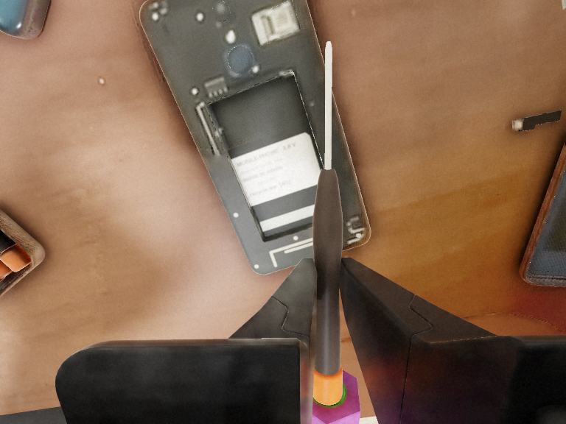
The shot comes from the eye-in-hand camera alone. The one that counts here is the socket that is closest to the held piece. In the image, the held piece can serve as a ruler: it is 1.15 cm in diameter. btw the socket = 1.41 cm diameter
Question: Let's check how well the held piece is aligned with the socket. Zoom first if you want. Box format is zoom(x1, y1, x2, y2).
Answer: zoom(230, 244, 410, 424)
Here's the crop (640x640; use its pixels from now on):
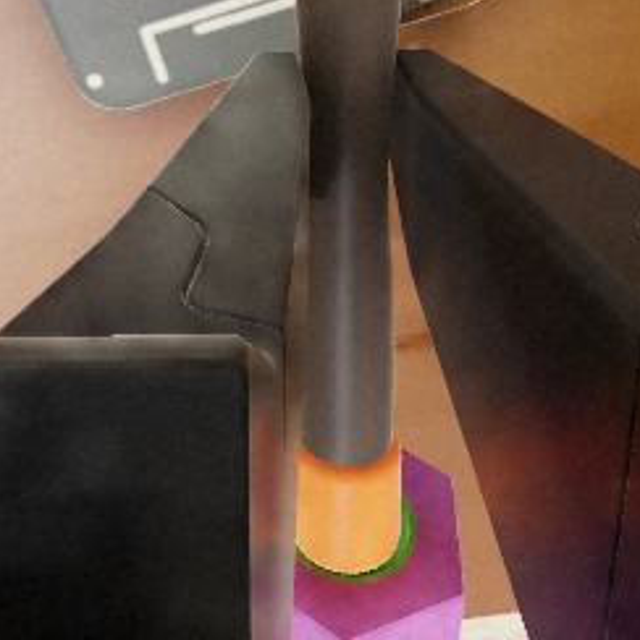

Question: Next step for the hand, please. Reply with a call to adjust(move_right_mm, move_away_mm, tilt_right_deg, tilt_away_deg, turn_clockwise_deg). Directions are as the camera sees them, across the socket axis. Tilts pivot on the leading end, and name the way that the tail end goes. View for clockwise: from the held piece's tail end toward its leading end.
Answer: adjust(-0.2, 4.1, 5, -7, 0)

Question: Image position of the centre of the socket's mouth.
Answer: (344, 515)

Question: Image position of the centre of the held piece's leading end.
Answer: (344, 535)

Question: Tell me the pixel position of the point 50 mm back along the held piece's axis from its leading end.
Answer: (346, 94)

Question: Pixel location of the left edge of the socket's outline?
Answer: (280, 501)

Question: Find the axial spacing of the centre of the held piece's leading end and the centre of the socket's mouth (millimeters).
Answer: 2 mm

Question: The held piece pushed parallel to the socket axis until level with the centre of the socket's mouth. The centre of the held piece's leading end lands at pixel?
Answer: (343, 549)
